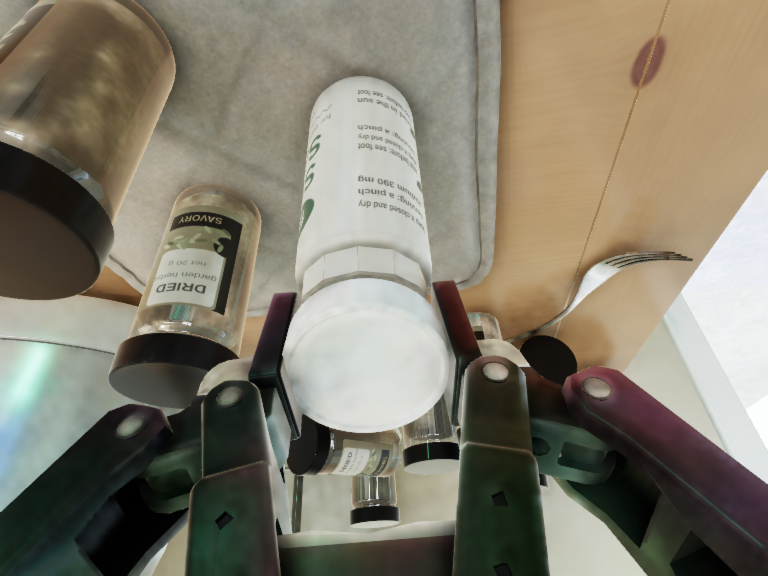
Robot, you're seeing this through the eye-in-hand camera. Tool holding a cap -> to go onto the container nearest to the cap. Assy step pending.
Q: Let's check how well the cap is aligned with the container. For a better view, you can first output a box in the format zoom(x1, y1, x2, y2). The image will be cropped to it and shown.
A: zoom(220, 180, 470, 430)
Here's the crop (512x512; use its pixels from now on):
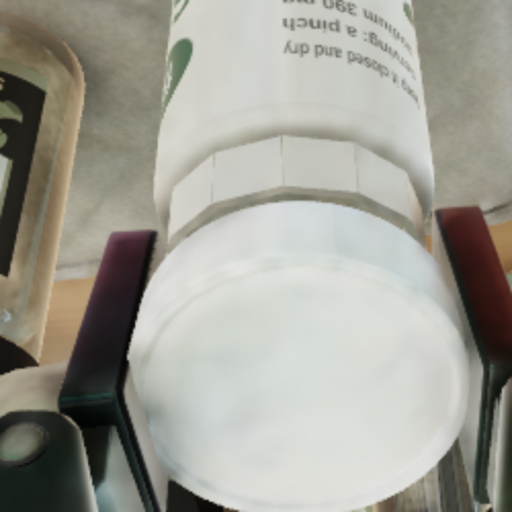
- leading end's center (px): (299, 337)
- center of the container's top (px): (295, 266)
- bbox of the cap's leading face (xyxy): [137, 199, 457, 453]
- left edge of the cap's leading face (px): (138, 343)
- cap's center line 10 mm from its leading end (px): (300, 389)
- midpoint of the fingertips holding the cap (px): (298, 266)
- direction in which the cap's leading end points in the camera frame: [-0.05, -0.51, 0.86]
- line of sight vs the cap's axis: 38.3 degrees
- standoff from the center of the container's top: 11 mm
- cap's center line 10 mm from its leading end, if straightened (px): (302, 409)
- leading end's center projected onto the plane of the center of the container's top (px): (297, 268)

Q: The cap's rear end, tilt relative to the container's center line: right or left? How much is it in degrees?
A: left, 0.3 degrees

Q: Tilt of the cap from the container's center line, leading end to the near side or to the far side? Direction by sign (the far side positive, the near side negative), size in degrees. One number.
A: 23.5
